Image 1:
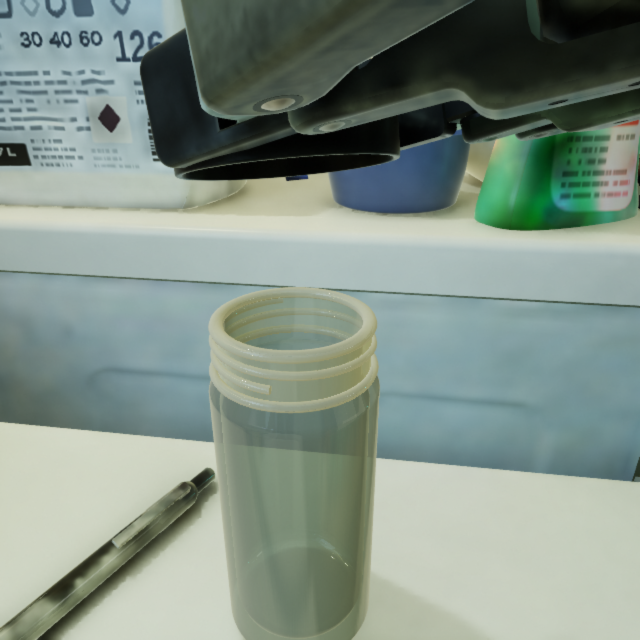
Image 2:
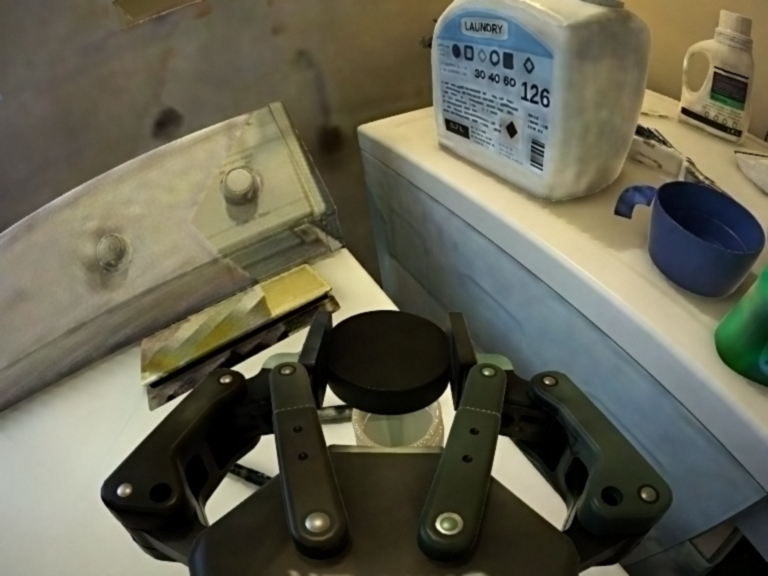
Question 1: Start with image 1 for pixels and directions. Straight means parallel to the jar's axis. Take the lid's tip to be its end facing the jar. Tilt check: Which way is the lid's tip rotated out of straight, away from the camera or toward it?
The tip is rotated 13° toward the camera.
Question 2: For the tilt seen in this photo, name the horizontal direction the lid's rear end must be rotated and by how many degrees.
Right, 4°
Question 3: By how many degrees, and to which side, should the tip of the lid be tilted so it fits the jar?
4° to the left
